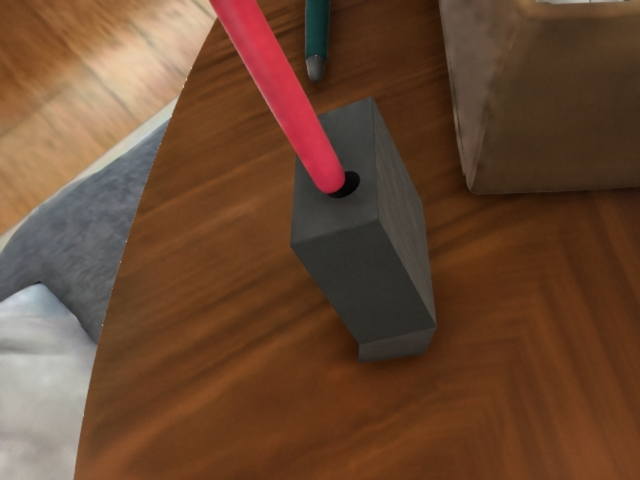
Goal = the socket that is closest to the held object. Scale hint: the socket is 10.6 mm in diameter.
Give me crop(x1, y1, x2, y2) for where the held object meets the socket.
crop(260, 80, 410, 230)
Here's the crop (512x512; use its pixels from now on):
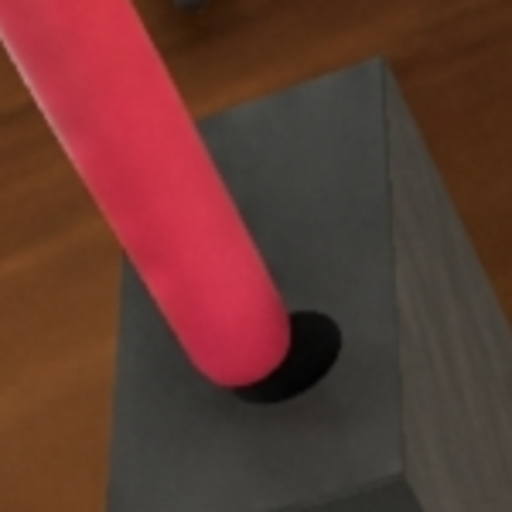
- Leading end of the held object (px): (252, 359)
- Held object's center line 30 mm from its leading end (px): (101, 85)
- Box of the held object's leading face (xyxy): [208, 324, 296, 395]
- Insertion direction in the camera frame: [0.41, 0.62, 0.67]
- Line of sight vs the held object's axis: 51°
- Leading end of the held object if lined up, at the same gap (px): (277, 346)
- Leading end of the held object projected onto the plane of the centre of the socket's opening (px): (258, 370)
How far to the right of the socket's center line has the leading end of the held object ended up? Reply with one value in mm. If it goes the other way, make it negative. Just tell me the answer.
-2.4
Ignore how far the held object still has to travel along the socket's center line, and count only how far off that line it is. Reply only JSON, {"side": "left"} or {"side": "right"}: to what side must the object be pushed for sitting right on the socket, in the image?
{"side": "right"}
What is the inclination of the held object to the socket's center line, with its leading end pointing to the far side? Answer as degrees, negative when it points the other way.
0
